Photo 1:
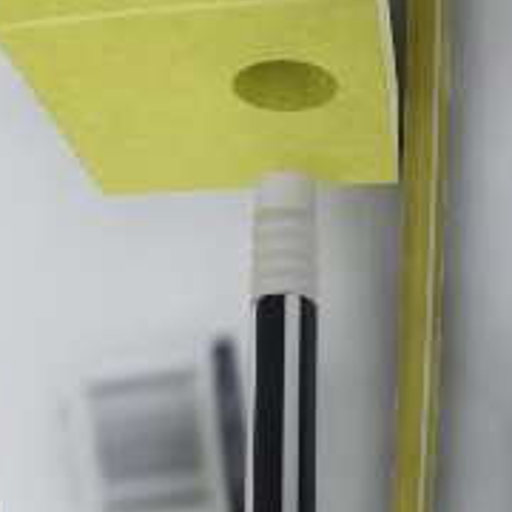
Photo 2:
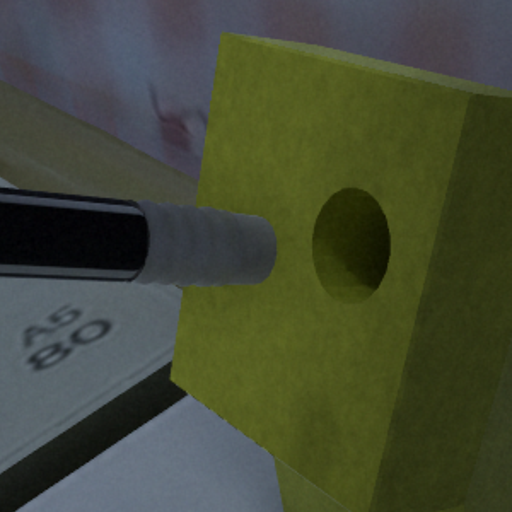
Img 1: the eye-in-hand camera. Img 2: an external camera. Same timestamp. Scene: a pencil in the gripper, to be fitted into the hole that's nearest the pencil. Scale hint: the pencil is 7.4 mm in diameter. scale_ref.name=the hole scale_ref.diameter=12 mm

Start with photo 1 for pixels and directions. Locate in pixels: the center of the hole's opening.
[285, 86]
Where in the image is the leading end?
[286, 181]
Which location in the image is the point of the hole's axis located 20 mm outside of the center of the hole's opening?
[281, 247]
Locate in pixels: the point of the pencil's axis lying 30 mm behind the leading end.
[282, 441]
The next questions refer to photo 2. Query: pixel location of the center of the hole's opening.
[349, 246]
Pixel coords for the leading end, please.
[259, 250]
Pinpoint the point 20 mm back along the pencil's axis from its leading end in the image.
[78, 237]
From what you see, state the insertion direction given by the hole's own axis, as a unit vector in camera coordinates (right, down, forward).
[0.80, -0.10, 0.59]
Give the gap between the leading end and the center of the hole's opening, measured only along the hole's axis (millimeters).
11.9 mm
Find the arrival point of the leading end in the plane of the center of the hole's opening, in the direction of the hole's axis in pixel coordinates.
[350, 249]
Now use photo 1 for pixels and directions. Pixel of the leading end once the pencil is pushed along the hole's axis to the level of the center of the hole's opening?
[288, 87]
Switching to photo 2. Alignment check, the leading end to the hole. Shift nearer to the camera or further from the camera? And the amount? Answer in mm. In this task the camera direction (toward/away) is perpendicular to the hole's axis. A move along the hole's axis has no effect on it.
Further, 0.2 mm
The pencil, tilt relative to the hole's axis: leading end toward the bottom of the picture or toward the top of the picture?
Down
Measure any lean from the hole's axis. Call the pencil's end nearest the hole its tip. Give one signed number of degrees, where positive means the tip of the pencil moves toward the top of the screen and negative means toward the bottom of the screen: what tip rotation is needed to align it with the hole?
4
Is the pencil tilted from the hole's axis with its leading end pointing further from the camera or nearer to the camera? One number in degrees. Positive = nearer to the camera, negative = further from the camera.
-2
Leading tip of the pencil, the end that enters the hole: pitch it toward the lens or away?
Toward the lens
